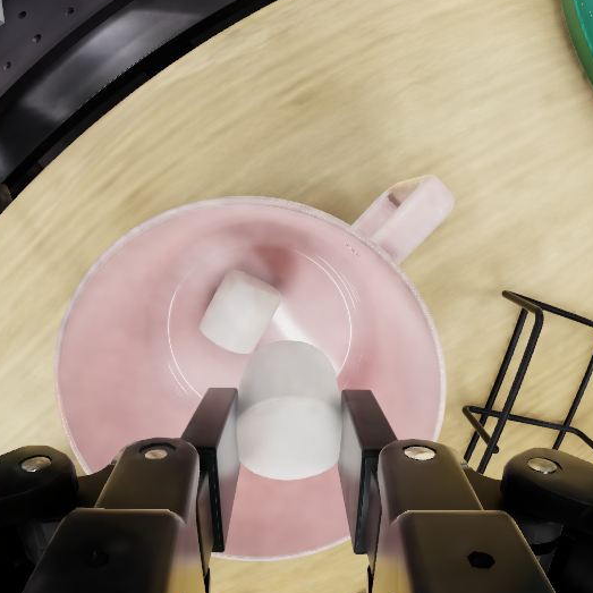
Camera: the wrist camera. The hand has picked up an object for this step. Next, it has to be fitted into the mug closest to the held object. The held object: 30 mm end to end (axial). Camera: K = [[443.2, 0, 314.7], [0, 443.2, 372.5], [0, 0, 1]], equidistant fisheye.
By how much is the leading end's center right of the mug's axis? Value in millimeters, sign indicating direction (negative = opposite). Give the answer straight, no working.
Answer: +11.9
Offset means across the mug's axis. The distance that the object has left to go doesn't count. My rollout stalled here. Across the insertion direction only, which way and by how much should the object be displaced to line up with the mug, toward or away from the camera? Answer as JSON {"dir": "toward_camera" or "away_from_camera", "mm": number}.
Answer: {"dir": "away_from_camera", "mm": 13.1}
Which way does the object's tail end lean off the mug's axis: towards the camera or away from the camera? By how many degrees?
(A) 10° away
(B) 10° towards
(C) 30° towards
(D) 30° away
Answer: A
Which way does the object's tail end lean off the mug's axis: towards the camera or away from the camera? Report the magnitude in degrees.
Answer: away, 10°
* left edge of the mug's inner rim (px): (63, 381)
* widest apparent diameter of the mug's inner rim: 375 px
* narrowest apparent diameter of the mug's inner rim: 344 px
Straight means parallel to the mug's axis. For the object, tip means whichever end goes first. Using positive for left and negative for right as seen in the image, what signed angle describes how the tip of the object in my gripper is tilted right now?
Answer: 2°
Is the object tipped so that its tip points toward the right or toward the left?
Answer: Its tip points toward the left.
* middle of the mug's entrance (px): (243, 408)
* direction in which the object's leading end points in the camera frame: [-0.06, -0.53, 0.85]
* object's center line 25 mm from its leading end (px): (289, 432)
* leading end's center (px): (287, 378)
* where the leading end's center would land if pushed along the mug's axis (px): (287, 374)
